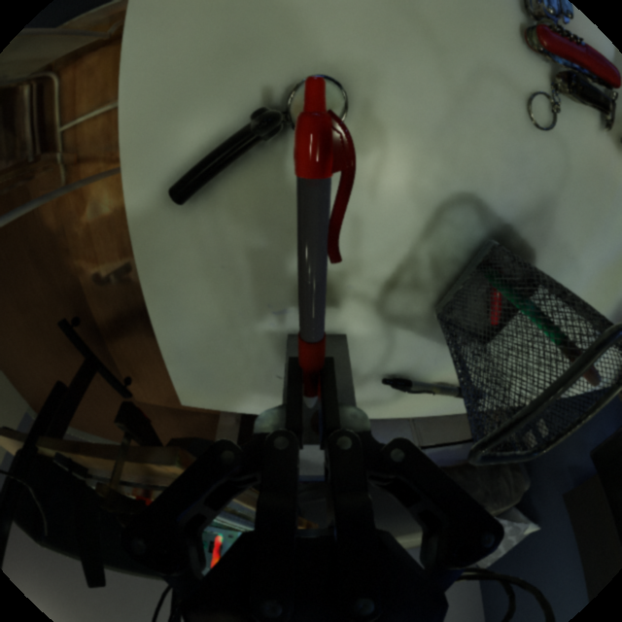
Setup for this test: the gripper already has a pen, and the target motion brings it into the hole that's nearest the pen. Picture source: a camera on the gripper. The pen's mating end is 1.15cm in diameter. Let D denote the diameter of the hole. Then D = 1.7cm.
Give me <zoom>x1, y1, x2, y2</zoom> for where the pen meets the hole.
<zoom>260, 370, 370, 480</zoom>
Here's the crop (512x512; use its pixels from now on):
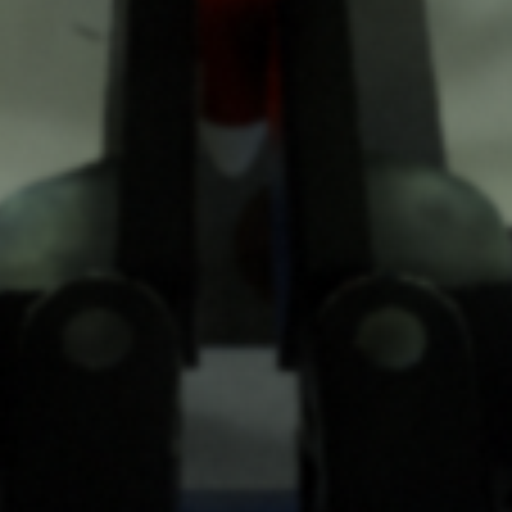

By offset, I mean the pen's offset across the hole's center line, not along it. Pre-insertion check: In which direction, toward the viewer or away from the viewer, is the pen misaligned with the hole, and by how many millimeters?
Away from the viewer, 7.4 mm

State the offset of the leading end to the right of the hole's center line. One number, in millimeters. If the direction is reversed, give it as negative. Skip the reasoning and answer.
-11.1

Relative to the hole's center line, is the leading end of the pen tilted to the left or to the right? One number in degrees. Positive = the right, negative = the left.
0

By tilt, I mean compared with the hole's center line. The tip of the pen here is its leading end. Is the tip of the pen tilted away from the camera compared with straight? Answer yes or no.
yes

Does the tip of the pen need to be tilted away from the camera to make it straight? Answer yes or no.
no
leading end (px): (232, 161)
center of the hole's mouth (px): (322, 242)
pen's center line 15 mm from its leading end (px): (233, 90)
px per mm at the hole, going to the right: 8.7
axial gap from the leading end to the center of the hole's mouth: 5.0 mm
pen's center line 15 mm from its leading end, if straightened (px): (233, 86)
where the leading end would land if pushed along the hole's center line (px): (231, 183)
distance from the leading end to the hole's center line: 13.3 mm
